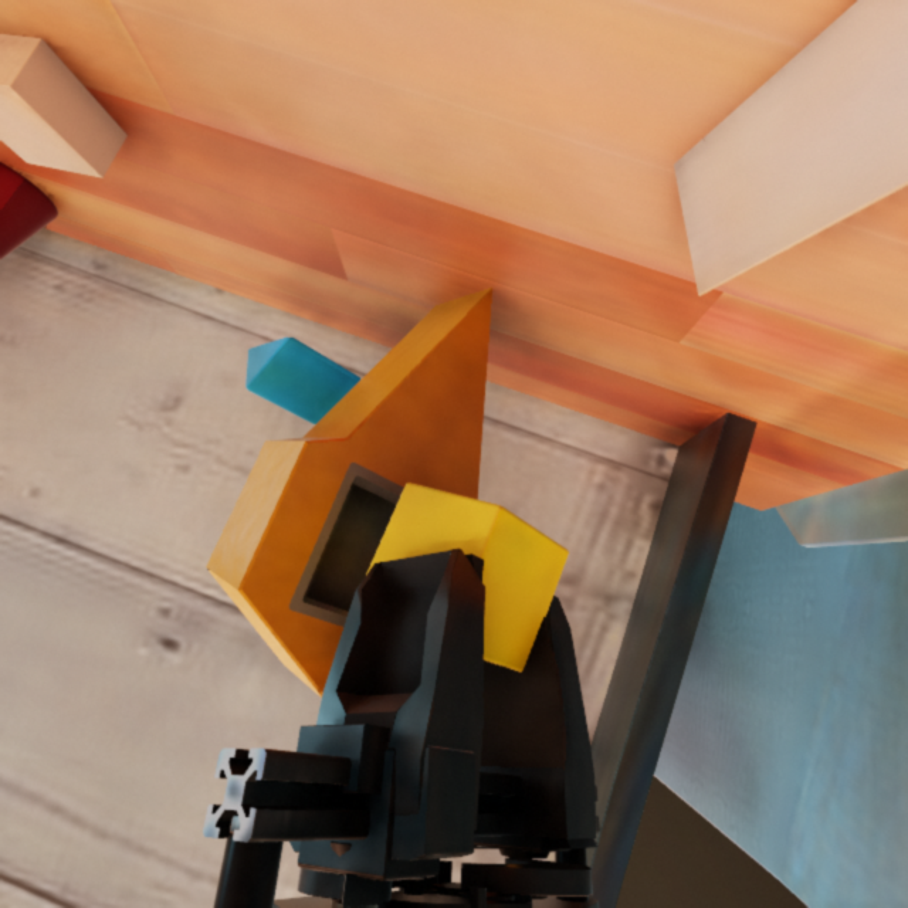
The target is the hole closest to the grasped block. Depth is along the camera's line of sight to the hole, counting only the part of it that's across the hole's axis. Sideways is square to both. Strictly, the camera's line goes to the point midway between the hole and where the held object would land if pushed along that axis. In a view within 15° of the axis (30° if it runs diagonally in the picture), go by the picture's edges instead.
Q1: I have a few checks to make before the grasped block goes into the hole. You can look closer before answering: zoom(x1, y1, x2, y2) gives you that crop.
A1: zoom(220, 380, 590, 750)
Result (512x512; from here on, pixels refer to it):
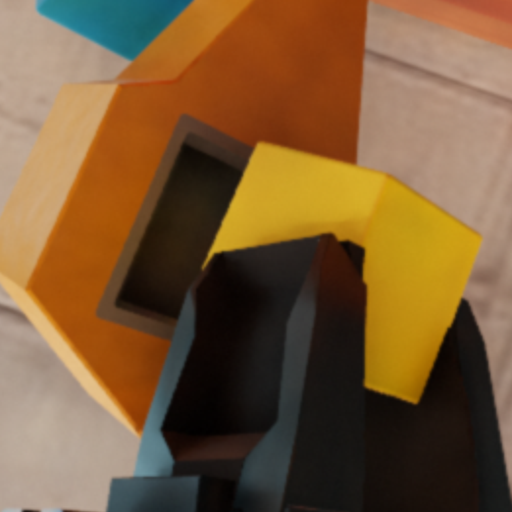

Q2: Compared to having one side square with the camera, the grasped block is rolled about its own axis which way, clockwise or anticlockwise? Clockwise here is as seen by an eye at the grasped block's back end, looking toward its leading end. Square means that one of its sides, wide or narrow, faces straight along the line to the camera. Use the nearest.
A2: clockwise

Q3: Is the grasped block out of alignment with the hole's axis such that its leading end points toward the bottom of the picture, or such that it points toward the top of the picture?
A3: up

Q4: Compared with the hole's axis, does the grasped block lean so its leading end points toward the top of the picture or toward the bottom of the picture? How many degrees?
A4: up, 2°

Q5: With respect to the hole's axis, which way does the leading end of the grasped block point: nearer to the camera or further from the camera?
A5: nearer

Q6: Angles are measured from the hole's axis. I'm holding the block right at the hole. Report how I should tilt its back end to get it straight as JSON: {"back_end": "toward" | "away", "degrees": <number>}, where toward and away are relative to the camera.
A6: {"back_end": "toward", "degrees": 12}
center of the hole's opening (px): x=227, y=247
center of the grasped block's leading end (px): x=278, y=247
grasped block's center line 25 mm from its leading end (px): x=387, y=288
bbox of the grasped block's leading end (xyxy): [183, 138, 356, 345]
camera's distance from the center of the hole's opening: 16.2 cm
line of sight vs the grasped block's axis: 46°
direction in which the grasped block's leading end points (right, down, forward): [-0.71, -0.13, 0.69]
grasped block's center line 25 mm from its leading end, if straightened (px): x=367, y=274
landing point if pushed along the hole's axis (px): x=230, y=232
